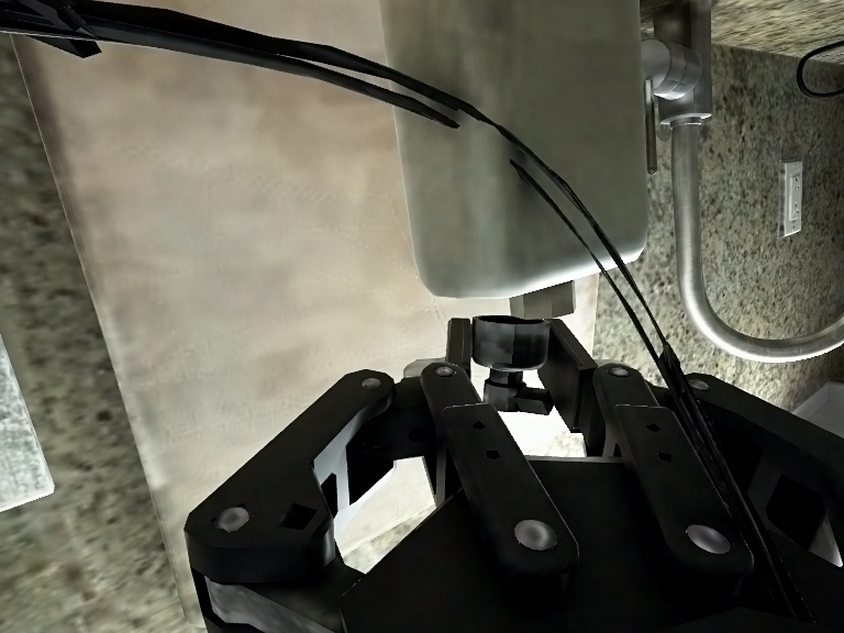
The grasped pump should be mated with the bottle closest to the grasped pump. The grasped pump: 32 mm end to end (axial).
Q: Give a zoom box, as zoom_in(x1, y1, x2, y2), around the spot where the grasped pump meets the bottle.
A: zoom_in(420, 230, 620, 430)
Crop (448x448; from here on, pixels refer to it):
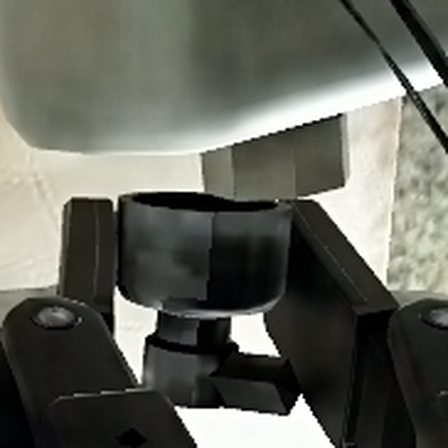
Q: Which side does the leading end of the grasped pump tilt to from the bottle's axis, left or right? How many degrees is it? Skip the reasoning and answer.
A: Right, 10°
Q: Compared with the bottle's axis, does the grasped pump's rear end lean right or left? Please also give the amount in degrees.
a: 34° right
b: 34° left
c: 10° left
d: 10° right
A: c
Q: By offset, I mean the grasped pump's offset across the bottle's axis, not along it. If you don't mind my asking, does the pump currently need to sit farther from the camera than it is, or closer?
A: closer
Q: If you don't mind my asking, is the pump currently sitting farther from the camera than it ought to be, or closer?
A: farther
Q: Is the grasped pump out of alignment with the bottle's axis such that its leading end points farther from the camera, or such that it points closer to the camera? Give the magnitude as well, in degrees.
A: Farther, 5°
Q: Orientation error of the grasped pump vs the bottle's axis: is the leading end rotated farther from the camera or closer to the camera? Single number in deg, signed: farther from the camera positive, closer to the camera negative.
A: 5
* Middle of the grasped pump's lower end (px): (203, 198)
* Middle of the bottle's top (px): (276, 183)
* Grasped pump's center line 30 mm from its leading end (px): (187, 392)
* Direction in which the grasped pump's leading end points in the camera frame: [0.05, -0.99, -0.15]
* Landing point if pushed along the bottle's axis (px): (201, 174)
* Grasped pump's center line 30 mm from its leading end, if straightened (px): (221, 387)
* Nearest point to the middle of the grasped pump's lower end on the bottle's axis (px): (278, 208)
